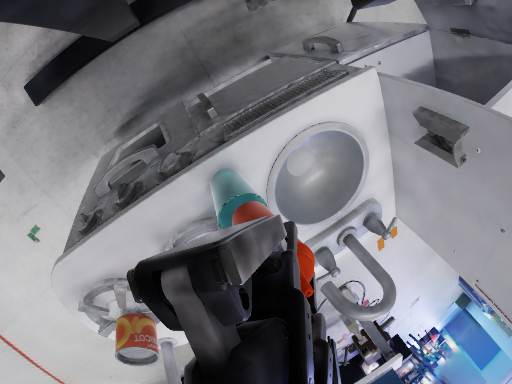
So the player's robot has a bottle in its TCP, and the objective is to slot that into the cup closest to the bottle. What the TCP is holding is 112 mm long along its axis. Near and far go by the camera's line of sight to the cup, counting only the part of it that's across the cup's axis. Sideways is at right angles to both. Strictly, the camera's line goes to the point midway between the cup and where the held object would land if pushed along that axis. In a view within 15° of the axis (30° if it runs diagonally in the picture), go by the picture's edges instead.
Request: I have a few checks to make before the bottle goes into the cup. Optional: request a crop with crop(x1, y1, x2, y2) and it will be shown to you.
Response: crop(120, 144, 360, 384)
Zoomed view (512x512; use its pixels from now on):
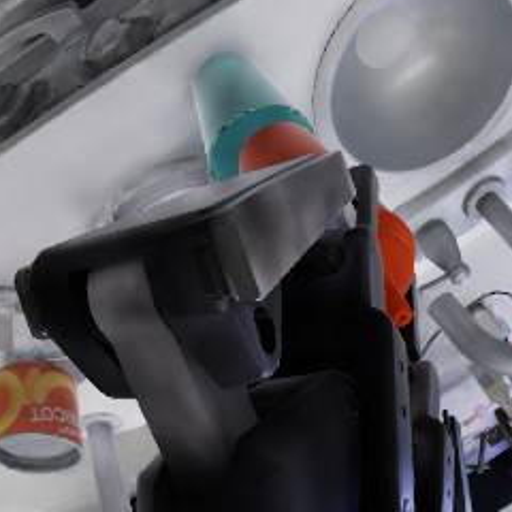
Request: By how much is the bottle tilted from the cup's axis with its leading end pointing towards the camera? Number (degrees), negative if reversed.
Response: -15
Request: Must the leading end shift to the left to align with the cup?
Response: Yes
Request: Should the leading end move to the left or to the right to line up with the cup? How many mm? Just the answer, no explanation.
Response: 4.5 mm left
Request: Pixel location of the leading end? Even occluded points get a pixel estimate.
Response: (279, 161)
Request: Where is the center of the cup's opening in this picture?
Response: (263, 153)
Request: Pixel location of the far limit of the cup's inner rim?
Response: (281, 187)
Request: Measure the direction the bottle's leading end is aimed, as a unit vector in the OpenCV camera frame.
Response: [-0.28, -0.25, 0.93]
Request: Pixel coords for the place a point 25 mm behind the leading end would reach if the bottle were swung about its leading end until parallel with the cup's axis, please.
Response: (300, 199)
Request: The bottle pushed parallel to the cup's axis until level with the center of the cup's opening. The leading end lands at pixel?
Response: (269, 142)
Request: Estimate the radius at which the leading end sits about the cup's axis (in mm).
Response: 5.6
